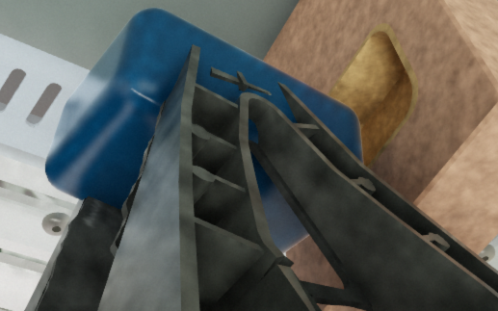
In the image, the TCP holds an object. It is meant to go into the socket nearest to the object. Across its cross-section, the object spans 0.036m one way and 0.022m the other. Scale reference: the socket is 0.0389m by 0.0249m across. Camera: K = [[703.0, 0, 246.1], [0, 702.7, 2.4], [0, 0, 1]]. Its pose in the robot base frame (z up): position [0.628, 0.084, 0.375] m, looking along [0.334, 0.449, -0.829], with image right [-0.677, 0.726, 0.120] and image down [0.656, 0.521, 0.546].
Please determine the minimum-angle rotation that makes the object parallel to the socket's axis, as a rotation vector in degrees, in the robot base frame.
[-4, -1, 8]
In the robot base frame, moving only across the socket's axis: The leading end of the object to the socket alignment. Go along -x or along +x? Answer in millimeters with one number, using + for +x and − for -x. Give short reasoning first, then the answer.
Move toward the bottom of the picture ≈ -15.1 mm, along [0.74, 0.22, 0.63]
Move to the far side ≈ 3.0 mm, along [0.61, 0.18, -0.77]
x: -15.1 × 0.74 + 3.0 × 0.61 = -9.3 mm
Final answer: -9.3
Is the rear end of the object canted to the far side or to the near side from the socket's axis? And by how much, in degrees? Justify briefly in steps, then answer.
If it were straight, the object would be seen about 61° from end-on
It's seen about 59° from end-on
Its rear end leans 61 - 59 = 2° to the near side, so its leading end points to the far side
Final answer: Near side, 2°
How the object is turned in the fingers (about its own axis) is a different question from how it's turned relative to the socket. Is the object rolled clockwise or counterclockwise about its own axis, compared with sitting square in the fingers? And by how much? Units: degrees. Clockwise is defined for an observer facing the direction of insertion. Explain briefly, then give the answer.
Across its leading end, its midline runs from (313, 156) to (315, 238)
Square in the fingers, that would run from (307, 161) to (321, 233)
So it's rolled about 11° clockwise
Final answer: Clockwise, 11°
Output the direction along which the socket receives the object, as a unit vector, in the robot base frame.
[-0.28, 0.96, 0.00]
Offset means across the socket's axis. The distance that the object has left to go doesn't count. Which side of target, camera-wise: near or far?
Near.
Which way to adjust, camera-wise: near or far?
Far.
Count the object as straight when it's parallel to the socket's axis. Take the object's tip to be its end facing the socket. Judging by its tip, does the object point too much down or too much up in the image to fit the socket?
down
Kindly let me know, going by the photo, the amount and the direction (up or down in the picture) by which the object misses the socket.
Down, 15.1 mm
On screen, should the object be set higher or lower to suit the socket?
higher
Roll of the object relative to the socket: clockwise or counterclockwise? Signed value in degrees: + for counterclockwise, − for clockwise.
-11
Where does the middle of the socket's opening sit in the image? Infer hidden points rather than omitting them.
(348, 126)
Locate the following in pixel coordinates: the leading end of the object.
(314, 195)
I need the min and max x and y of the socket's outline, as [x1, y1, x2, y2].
[293, 20, 419, 234]
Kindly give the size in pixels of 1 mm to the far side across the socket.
2.5
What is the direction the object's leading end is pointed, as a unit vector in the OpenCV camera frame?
[0.83, 0.46, 0.32]
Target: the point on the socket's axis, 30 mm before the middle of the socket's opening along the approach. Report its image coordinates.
(218, 86)
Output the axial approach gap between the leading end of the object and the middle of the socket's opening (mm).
5.6 mm
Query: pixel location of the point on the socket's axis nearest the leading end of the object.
(325, 119)
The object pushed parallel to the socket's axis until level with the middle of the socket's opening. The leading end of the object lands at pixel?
(338, 201)
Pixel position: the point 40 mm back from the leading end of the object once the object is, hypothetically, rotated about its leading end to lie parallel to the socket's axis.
(122, 145)
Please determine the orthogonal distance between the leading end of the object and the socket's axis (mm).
15.4 mm
